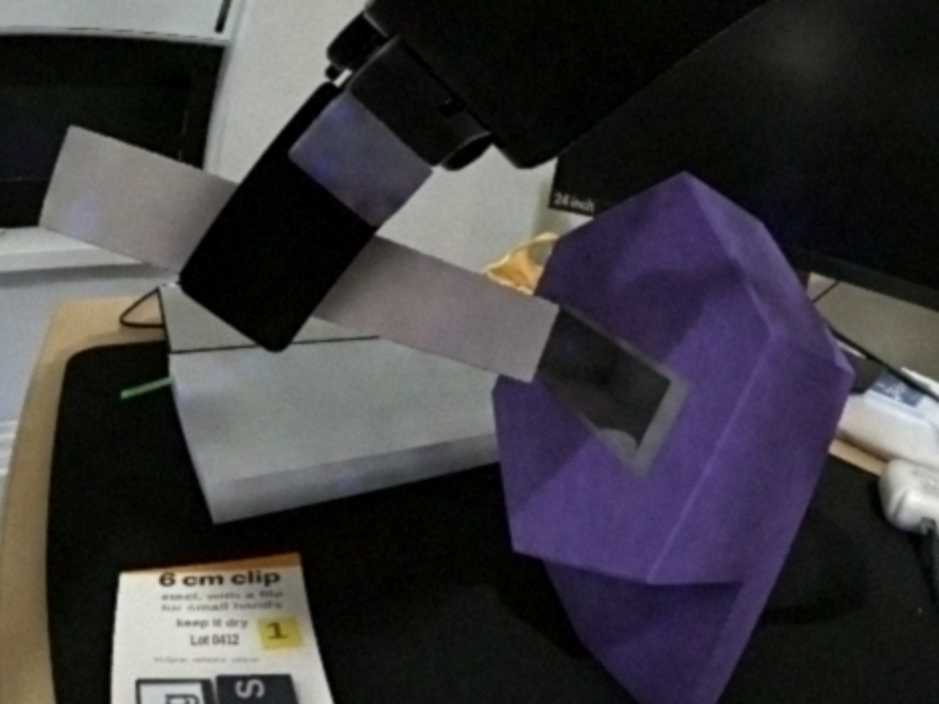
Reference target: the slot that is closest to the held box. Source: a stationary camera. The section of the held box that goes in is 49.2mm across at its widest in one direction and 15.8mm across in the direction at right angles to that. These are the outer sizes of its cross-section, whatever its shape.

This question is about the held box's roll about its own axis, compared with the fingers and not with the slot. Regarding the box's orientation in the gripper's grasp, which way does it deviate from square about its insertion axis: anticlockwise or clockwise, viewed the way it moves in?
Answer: Anticlockwise
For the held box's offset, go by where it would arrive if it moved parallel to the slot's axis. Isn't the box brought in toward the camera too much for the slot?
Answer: No
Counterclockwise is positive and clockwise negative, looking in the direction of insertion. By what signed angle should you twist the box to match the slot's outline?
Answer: -8°
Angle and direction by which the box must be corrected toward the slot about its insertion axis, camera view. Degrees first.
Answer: 8° clockwise
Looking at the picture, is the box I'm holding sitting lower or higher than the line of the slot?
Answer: higher
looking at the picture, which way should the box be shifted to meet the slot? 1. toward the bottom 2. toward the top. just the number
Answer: 1
